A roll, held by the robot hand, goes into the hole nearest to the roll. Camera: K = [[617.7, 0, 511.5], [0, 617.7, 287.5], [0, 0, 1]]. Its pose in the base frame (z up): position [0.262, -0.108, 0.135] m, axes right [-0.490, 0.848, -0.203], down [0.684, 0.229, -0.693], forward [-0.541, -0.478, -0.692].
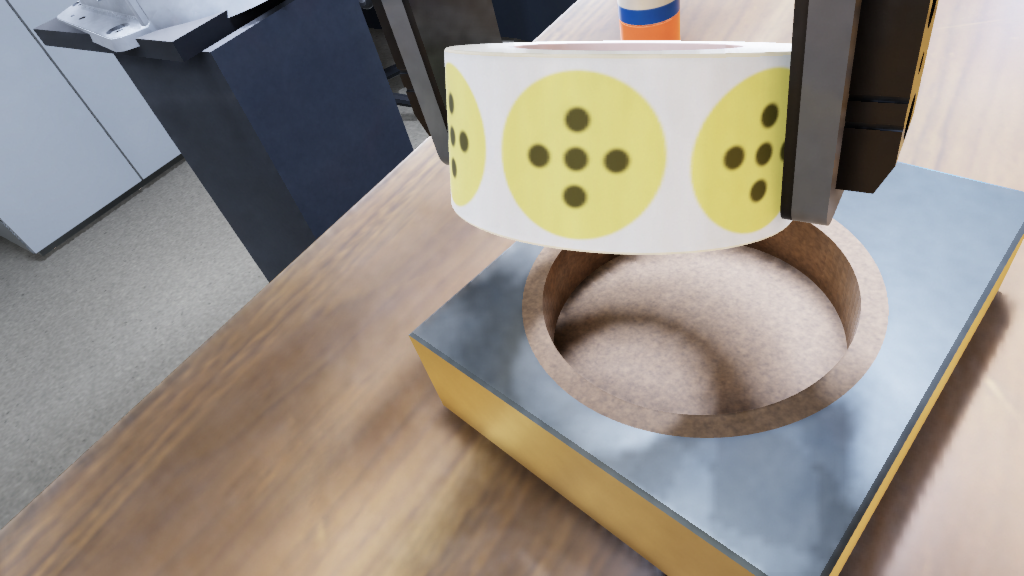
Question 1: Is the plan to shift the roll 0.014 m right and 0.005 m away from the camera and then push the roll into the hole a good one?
No. Swing the roll's top 8 degrees left and 23 degrees toward the camera, pivoting on its lower end. Then make that move, and guide it straight in.

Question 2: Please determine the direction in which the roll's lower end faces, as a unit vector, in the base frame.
[0.41, 0.03, -0.91]

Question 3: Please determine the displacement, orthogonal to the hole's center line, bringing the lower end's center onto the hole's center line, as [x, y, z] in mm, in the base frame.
[-9.8, 11.2, 0.0]

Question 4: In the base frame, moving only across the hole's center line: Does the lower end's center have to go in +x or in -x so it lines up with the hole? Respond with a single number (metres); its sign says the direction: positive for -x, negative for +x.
0.010

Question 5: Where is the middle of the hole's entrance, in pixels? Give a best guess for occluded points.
(690, 285)

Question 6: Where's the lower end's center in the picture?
(615, 198)

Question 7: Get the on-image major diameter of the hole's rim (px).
317 px

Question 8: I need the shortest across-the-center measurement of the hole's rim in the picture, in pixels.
222 px

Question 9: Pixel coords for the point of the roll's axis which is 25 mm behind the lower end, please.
(624, 60)

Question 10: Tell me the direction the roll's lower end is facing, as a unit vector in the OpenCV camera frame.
[0.01, 0.92, 0.39]

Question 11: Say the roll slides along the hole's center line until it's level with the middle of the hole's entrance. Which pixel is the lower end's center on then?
(627, 303)
